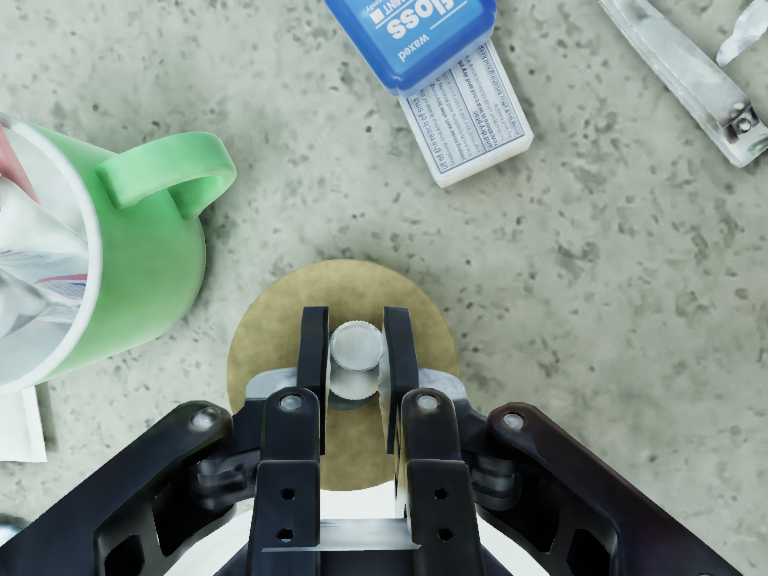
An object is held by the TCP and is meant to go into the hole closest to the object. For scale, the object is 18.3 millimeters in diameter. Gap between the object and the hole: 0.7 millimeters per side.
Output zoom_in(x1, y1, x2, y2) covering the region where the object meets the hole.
zoom_in(290, 290, 440, 440)
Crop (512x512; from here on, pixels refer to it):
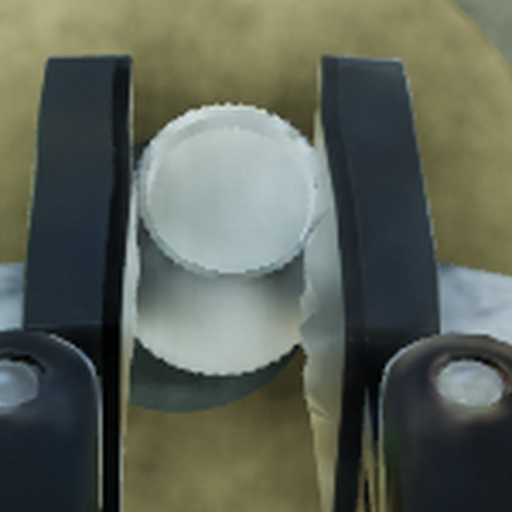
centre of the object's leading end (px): (219, 275)
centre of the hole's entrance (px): (182, 273)
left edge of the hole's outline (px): (68, 272)
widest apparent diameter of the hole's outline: 227 px
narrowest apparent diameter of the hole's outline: 222 px
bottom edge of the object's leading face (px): (219, 379)
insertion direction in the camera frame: [-0.04, 0.24, 0.97]
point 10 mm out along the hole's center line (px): (179, 258)
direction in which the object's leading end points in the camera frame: [-0.08, 0.45, 0.89]
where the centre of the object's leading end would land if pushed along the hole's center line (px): (220, 280)
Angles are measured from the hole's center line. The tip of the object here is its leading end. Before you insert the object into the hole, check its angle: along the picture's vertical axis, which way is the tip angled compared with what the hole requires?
Down
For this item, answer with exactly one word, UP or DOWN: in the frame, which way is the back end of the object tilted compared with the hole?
UP
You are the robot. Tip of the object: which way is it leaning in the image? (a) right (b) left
b
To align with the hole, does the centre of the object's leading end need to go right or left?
left
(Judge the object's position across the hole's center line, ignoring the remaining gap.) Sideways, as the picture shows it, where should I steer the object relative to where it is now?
Further left
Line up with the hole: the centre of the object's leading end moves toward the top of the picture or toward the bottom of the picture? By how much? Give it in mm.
up, 0.6 mm
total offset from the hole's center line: 3.3 mm
